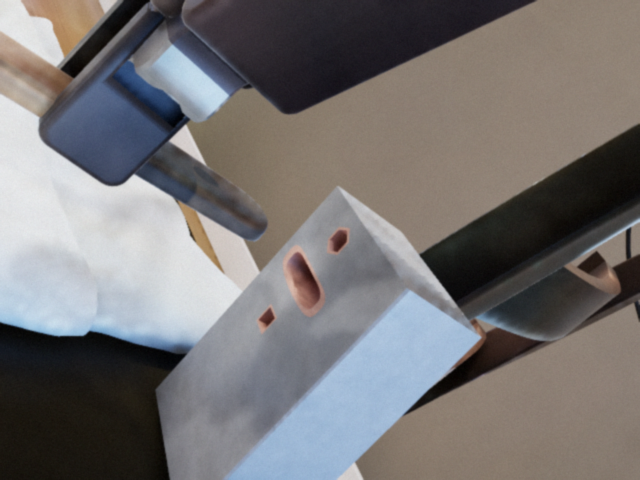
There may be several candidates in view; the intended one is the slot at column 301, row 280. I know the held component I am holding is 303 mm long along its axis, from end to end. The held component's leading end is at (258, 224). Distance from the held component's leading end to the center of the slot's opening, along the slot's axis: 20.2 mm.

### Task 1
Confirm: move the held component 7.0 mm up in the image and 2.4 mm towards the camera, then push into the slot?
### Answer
Not yet. That move goes the wrong way. Shift the held component 7.0 mm down in the image and 2.4 mm towards the camera. Then guide it straight in.
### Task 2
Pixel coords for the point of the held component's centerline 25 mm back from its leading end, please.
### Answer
(183, 177)
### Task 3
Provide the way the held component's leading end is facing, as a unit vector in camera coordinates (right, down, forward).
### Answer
[0.70, 0.45, 0.55]
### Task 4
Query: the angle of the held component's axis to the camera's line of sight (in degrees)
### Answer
62
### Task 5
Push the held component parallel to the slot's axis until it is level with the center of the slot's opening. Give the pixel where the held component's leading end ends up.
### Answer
(310, 257)
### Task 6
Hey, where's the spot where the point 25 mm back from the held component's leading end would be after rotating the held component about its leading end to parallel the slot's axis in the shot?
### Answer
(184, 177)
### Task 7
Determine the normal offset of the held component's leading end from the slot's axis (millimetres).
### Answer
7.3
